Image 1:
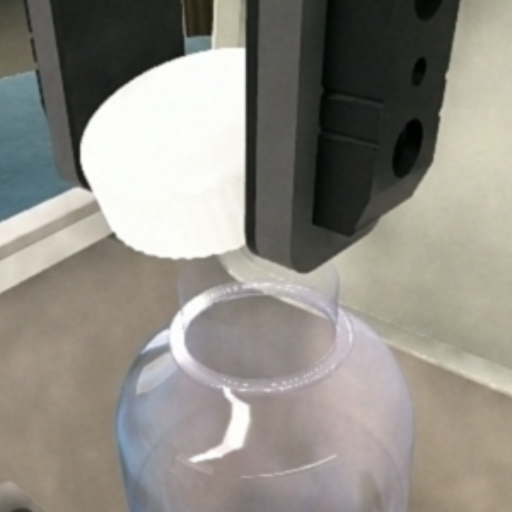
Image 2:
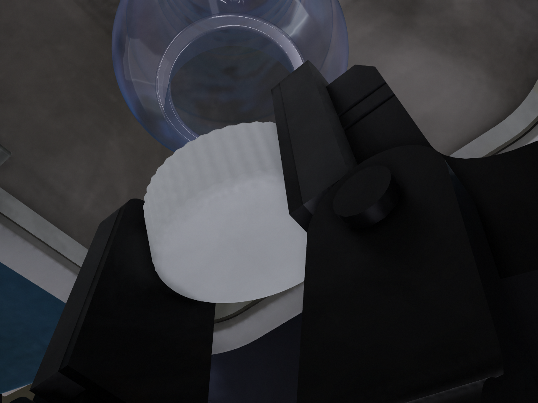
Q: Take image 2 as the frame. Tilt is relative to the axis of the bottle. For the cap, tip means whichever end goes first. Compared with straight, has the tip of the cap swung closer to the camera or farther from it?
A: closer
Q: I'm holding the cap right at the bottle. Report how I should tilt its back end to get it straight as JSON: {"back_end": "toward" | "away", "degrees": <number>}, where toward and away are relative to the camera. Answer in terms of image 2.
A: {"back_end": "toward", "degrees": 14}
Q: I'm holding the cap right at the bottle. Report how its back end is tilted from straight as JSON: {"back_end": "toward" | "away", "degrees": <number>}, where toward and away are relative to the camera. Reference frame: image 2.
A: {"back_end": "away", "degrees": 14}
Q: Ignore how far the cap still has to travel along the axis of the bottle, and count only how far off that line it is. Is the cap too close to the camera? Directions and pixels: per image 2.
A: No.
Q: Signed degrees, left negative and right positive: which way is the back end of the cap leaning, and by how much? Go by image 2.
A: +11°
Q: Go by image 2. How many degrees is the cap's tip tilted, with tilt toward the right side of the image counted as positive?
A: -11°
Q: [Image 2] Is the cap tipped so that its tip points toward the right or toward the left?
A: Its tip points toward the left.
